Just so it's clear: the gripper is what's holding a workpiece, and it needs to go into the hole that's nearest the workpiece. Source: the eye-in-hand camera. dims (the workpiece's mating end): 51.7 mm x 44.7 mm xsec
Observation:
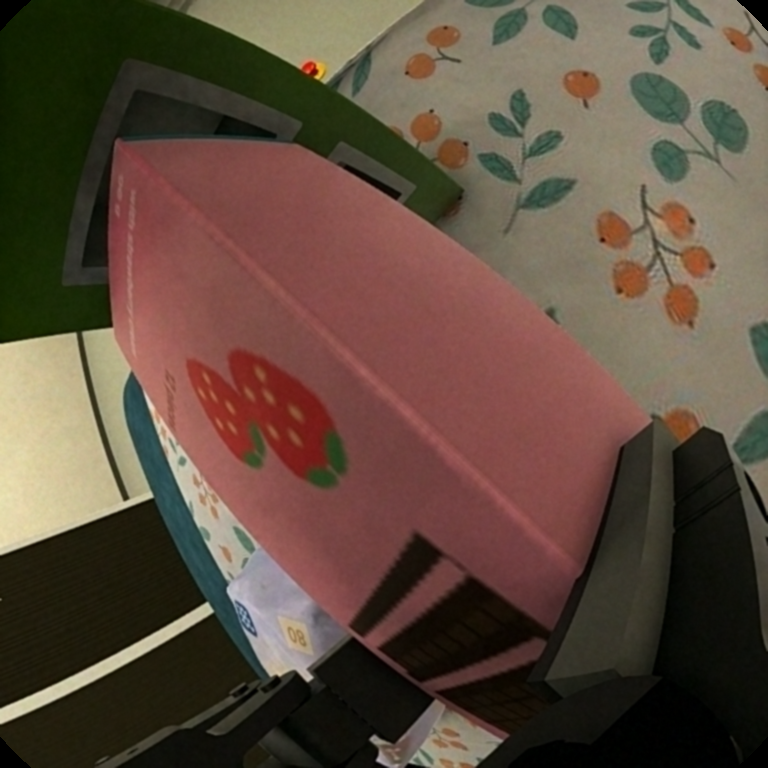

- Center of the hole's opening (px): [173, 194]
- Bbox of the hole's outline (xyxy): [79, 88, 279, 268]
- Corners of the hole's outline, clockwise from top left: [135, 88], [279, 134], [205, 267], [79, 268]
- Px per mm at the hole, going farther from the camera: 2.7
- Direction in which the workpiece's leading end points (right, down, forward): [-0.71, -0.67, 0.20]
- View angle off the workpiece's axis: 40°
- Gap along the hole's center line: 20.1 mm
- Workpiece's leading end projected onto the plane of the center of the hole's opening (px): [171, 195]

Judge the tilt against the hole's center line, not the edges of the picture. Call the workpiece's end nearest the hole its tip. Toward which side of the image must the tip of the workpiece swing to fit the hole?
Right

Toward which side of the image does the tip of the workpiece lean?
Left

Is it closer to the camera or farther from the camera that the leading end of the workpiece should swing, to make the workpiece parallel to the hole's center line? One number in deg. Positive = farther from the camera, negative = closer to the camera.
-2

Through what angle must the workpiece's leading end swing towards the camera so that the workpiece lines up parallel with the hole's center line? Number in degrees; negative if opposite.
2

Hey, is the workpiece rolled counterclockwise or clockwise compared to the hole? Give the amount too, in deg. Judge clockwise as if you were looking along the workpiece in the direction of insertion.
12° counterclockwise

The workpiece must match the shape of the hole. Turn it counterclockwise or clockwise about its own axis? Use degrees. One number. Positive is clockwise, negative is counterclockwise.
12
